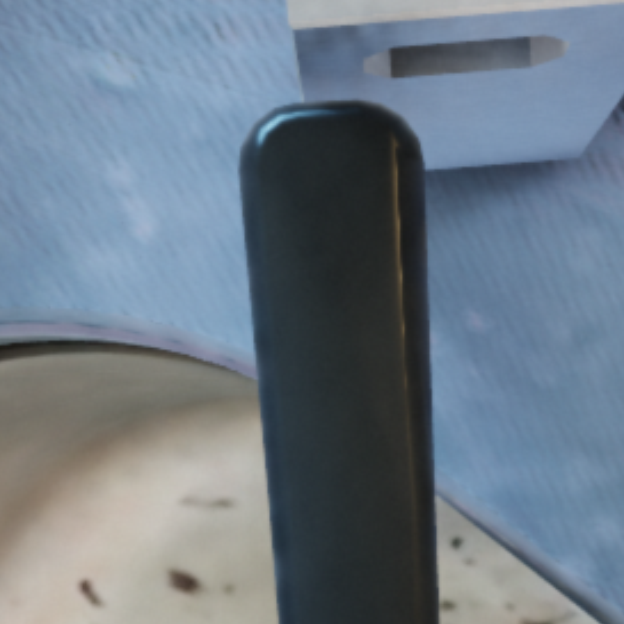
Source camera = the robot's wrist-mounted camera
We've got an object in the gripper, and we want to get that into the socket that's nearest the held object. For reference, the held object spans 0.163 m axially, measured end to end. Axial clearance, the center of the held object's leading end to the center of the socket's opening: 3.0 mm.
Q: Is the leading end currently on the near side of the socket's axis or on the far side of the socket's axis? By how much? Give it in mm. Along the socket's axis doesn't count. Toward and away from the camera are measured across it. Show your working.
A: Leading end at (326, 105), socket at (465, 57)
Gap along the axis ≈ 3.0 mm
Pushed straight in, it lands at (323, 73)
Its miss has a component of 3.2 px to the far side
Scale that way ≈ 2.51 px/mm
Offset = 3.2 / 2.51 = 1.3 mm
Answer: Far side, 1.3 mm

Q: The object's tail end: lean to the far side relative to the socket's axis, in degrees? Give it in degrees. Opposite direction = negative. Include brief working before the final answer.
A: If it were straight, the object would be seen about 78° from end-on
It's seen about 79° from end-on
Its tail end leans 79 - 78 = 1° to the far side, so its leading end points to the near side
Answer: 1

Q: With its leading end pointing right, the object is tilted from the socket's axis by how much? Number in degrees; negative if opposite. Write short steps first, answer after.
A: Leading end at (326, 105)
30 mm back along its center line: (344, 417)
If it were straight, that would be at (350, 416)
The difference has a component of 5.8 px left
At about 10.33 px/mm, that's 5.8 / 10.33 = 0.6 mm
Its tail end leans asin(0.6 / 30) = 1° that way, so its leading end points right
Answer: 1

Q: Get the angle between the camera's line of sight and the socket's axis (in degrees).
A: 77 deg

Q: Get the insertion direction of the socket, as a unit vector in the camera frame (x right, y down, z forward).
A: [-0.08, -1.00, -0.03]

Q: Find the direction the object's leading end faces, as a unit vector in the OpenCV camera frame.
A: [-0.06, -1.00, -0.05]
